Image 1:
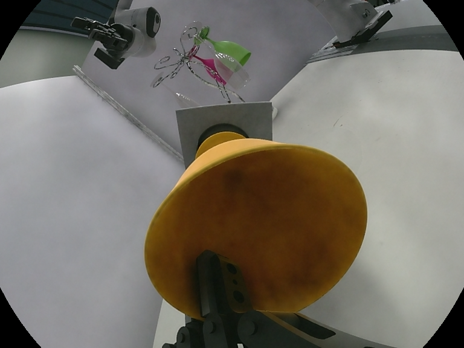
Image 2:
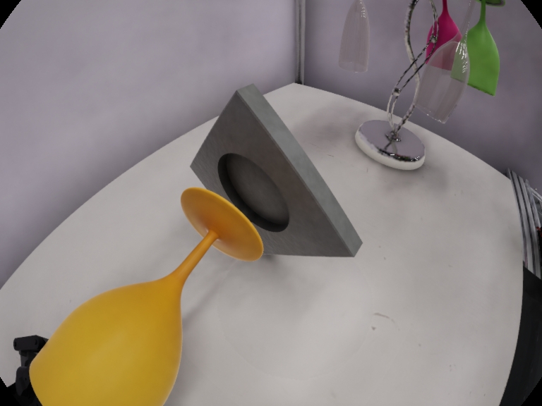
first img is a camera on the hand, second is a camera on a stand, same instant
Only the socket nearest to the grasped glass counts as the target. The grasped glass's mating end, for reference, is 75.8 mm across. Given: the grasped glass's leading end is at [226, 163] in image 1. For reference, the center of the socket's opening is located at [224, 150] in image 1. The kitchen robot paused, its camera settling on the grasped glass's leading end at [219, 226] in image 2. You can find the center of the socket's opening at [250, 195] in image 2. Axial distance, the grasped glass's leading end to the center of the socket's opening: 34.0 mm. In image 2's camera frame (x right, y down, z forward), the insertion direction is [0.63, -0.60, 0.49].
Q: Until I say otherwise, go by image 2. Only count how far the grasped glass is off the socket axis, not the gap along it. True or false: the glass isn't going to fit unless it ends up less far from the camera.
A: True
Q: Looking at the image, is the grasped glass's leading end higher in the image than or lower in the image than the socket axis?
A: lower
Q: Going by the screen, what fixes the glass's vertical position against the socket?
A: Bring it higher
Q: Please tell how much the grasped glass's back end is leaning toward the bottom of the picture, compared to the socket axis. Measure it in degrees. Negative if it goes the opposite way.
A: 8
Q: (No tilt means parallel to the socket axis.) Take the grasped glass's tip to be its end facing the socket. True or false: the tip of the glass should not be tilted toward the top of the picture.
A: True
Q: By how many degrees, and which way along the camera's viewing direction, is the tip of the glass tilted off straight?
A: 9° away from the camera
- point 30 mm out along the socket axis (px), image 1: [223, 159]
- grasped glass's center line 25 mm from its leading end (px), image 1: [228, 168]
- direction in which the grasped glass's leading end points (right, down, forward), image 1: [-0.12, -0.27, 0.96]
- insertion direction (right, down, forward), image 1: [-0.02, -0.45, 0.89]
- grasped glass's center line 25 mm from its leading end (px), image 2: [199, 251]
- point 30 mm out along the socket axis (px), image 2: [222, 219]
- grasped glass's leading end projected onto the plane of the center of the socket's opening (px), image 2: [250, 200]
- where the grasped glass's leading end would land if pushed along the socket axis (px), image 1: [226, 153]
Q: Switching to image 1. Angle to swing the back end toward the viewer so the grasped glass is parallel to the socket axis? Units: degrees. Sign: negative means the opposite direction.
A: -11
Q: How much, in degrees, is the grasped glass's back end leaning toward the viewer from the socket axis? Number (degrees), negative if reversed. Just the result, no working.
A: 11
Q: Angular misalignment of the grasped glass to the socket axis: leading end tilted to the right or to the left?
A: left
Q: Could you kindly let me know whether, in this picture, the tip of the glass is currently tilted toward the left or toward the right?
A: The tip is tilted toward the left.
